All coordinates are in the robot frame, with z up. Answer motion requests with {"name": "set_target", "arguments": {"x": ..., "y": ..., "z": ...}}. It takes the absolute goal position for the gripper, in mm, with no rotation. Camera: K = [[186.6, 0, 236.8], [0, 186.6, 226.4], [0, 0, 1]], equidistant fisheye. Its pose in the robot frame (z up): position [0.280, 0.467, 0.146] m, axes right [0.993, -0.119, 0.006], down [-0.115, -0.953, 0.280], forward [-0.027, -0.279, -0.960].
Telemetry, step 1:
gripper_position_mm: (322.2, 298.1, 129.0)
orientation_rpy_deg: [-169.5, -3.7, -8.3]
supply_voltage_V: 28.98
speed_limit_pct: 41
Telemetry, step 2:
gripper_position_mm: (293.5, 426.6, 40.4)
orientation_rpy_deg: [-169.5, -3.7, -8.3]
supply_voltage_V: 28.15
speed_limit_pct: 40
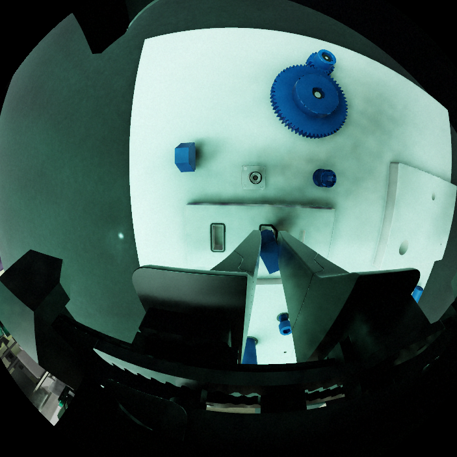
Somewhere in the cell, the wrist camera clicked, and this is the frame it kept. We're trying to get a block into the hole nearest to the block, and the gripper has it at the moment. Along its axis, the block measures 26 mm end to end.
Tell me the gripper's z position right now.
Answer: 40.4 mm

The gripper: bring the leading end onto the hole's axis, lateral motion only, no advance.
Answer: {"name": "set_target", "arguments": {"x": 293.5, "y": 426.1, "z": 40.4}}
